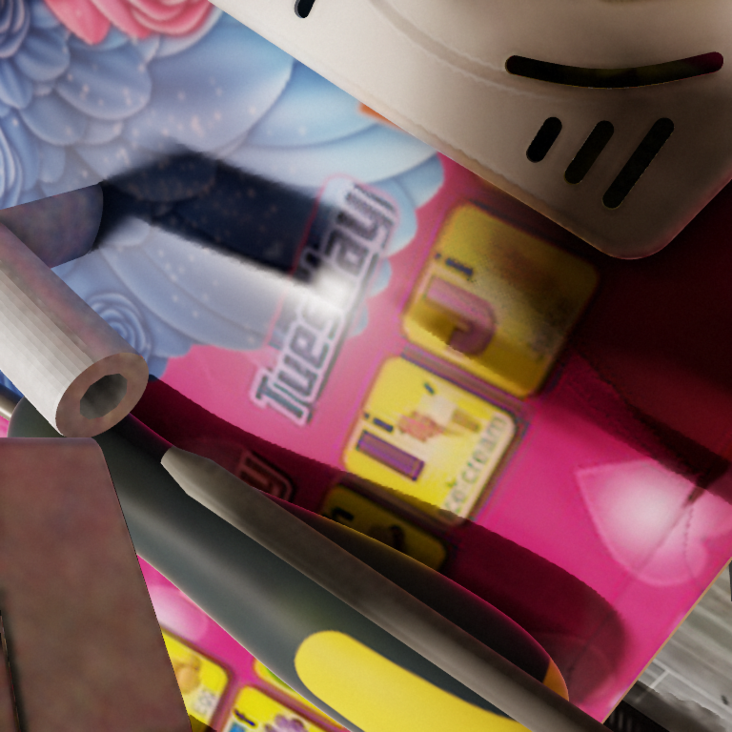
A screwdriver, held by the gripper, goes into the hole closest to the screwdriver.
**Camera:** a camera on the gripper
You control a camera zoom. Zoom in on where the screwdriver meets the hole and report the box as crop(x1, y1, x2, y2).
crop(30, 330, 290, 590)
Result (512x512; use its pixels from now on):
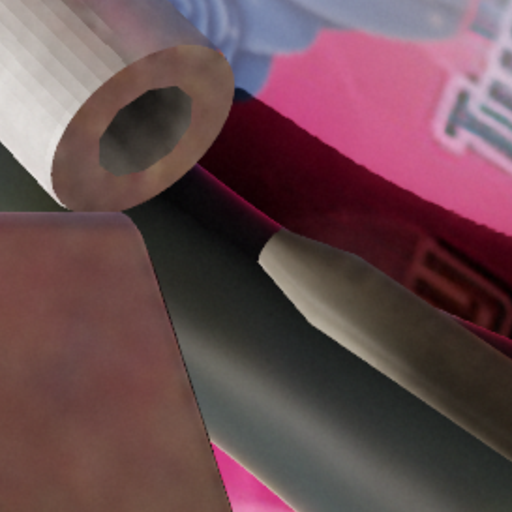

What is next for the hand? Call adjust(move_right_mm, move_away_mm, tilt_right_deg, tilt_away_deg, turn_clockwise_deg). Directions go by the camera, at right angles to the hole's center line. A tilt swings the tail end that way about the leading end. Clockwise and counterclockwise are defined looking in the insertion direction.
adjust(-0.6, -3.5, -10, -12, 0)

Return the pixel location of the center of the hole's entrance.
(146, 131)

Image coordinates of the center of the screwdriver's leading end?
(271, 246)

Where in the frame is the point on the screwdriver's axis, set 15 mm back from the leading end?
(430, 355)

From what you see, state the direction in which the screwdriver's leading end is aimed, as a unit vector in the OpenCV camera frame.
[-0.83, -0.53, 0.15]

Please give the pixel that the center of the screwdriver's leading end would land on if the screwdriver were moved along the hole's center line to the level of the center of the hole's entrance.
(170, 144)
